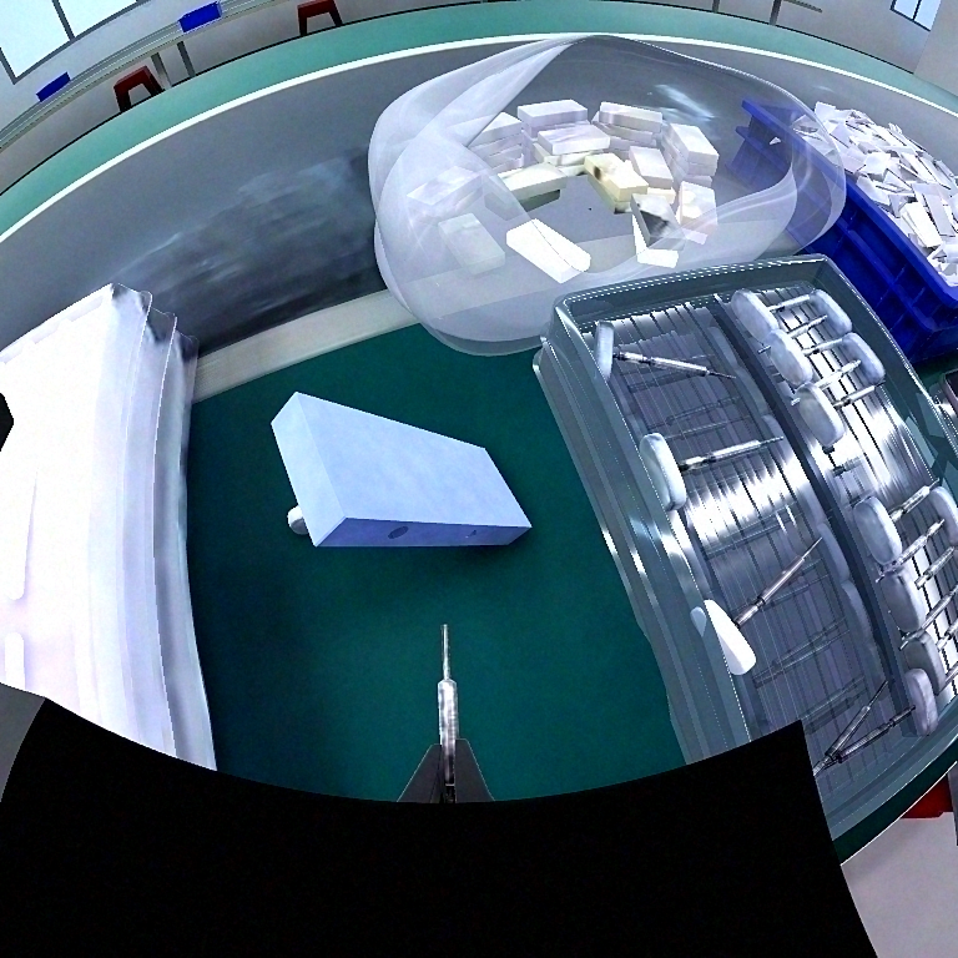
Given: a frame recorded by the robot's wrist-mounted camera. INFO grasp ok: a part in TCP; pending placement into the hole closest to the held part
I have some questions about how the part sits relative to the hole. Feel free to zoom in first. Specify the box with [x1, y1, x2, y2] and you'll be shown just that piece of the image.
[300, 420, 600, 720]
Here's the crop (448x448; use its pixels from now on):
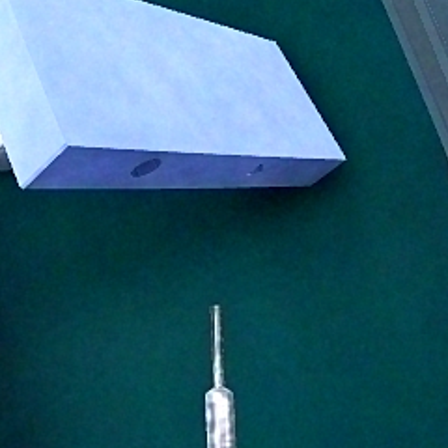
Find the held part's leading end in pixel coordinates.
[215, 304]
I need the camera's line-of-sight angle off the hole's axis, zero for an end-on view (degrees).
69
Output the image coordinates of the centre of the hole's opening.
[146, 167]
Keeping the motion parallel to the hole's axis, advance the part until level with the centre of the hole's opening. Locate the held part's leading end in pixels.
[147, 167]
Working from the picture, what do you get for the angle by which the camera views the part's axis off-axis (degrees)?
80
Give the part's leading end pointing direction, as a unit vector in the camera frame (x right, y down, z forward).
[-0.06, -0.89, 0.46]
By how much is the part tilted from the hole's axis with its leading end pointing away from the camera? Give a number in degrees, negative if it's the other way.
2
